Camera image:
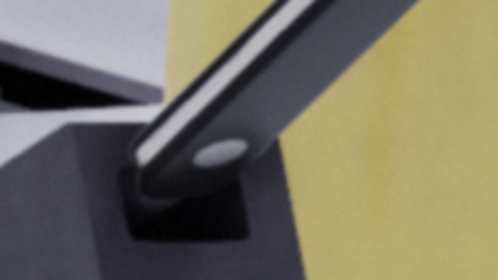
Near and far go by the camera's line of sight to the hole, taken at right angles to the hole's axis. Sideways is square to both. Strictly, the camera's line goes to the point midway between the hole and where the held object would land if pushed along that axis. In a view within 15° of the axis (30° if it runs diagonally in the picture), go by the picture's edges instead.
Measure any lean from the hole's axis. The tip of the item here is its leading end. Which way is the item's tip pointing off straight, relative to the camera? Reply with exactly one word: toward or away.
toward
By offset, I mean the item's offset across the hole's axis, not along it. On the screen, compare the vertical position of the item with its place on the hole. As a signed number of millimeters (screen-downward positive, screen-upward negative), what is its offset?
-3.6 mm
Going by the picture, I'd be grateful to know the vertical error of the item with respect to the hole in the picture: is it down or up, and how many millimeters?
Up, 3.6 mm
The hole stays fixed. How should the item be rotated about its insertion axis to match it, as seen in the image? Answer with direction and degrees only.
clockwise 2 degrees
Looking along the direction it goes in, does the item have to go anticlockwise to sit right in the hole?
No
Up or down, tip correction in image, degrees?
Up 8°
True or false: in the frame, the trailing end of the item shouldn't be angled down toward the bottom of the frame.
False
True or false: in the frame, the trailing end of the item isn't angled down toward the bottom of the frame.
True
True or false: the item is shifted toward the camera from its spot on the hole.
True
